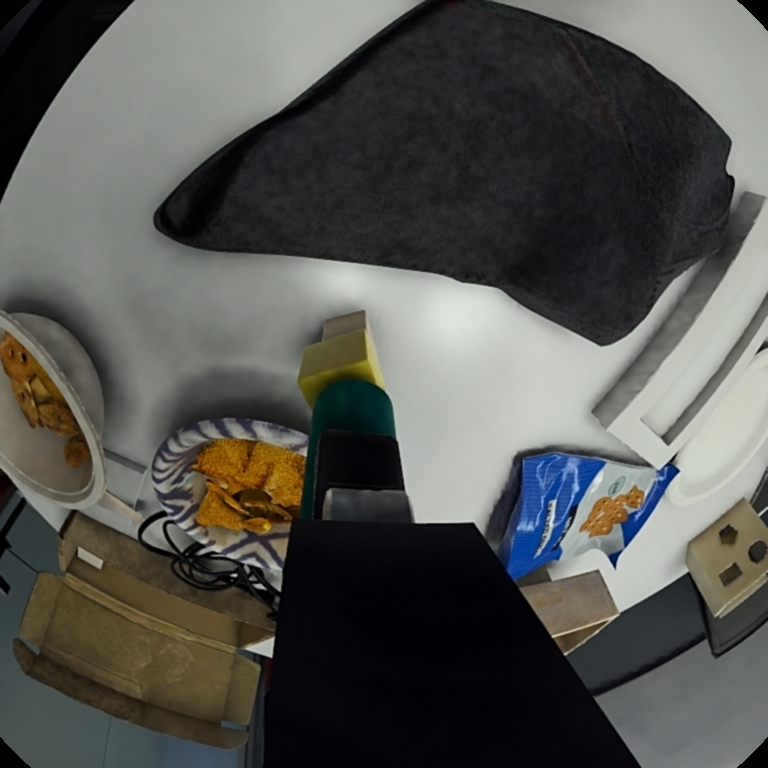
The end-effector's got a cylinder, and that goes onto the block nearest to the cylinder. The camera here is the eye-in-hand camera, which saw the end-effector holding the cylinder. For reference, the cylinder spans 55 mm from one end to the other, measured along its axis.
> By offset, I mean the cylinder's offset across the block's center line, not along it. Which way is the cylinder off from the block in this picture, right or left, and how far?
Right, 4 mm
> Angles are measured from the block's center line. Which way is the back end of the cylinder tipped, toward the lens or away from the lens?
Away from the lens
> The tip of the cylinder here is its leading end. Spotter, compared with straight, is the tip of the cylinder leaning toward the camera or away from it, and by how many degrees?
Toward the camera, 4°
